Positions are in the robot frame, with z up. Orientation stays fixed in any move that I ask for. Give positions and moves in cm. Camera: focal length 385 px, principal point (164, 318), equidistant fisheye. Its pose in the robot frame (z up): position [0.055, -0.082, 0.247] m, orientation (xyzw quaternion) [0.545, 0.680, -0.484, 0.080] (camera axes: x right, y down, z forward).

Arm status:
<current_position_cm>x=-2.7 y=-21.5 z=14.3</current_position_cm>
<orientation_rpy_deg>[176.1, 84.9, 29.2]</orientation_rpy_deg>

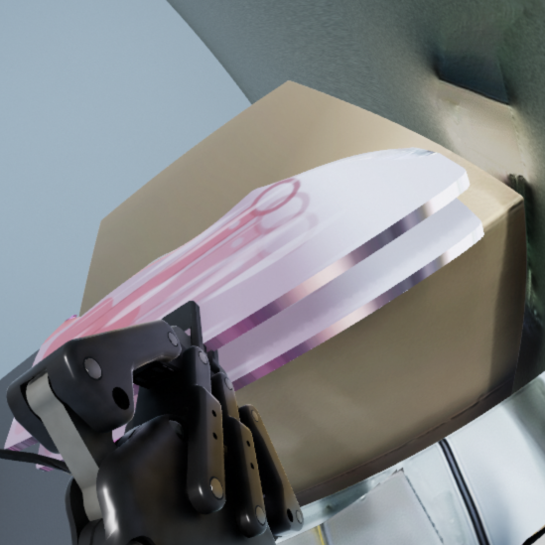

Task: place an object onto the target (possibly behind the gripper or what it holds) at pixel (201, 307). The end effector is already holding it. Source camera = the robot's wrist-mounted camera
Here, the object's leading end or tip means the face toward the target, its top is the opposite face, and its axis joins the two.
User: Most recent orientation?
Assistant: [176.1, 84.9, 29.2]
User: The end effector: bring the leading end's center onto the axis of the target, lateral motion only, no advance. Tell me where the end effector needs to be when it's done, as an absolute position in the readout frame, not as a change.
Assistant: x=-2.8 y=-21.5 z=14.3
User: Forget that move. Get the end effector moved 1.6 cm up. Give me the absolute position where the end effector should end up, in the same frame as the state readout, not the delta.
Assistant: x=-2.7 y=-21.5 z=15.9
